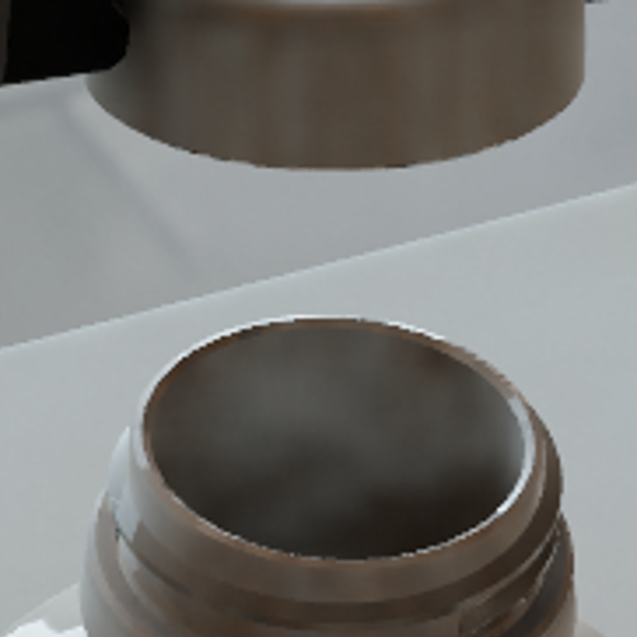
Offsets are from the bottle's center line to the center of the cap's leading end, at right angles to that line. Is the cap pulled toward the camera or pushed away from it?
pushed
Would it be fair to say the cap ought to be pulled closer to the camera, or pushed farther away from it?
pulled
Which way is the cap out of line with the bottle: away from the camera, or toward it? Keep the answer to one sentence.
It is out of line away from the camera.
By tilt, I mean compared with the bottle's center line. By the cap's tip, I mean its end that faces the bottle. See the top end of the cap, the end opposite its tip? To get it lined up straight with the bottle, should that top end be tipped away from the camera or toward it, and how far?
Toward the camera, 12 degrees.
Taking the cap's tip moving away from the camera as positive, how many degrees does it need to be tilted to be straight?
12°
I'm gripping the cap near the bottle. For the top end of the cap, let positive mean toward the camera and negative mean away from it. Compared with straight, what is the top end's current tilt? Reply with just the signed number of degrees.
-12
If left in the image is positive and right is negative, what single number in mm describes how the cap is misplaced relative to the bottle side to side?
+2.0 mm
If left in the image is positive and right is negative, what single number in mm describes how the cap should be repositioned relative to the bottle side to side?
-2.0 mm
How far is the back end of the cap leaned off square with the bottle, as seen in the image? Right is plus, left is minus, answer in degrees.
-3°
